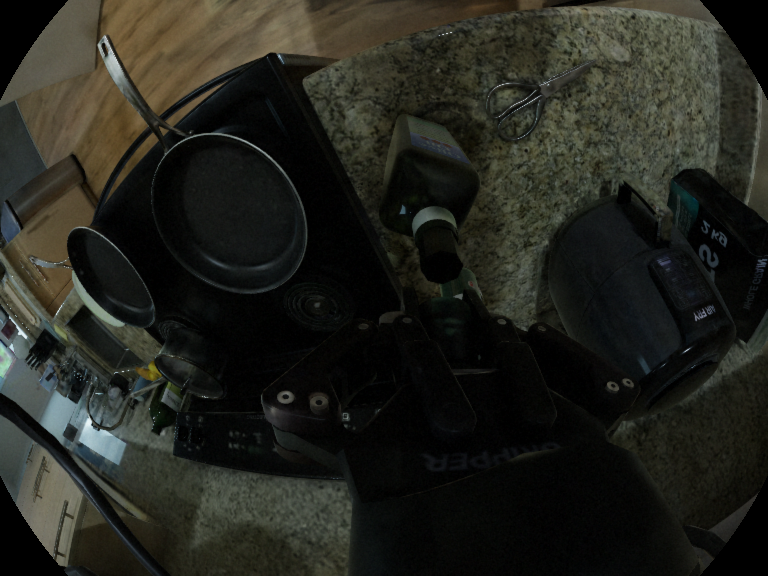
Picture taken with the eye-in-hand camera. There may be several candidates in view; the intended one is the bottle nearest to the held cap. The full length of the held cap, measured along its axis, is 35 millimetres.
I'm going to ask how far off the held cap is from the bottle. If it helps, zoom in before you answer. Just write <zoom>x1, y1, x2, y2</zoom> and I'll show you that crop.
<zoom>350, 200, 520, 370</zoom>
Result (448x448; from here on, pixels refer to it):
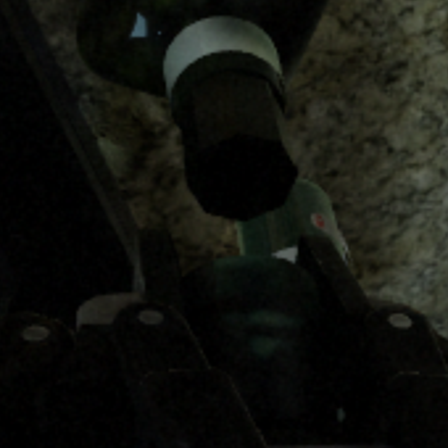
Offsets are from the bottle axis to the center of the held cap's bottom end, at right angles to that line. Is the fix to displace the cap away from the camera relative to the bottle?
No
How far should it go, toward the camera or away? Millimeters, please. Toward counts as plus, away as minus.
+6.9 mm
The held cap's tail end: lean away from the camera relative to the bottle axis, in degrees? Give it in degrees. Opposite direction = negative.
7.3
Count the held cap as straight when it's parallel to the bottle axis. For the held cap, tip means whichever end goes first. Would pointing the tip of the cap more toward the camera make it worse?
Yes
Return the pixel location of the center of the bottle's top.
(242, 179)
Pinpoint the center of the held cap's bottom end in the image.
(242, 301)
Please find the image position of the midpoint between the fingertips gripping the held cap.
(229, 273)
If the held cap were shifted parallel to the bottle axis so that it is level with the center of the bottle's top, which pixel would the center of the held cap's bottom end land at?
(229, 205)
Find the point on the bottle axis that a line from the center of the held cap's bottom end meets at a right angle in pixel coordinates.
(258, 275)
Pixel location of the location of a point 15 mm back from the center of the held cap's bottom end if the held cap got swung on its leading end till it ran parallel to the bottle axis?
(250, 360)
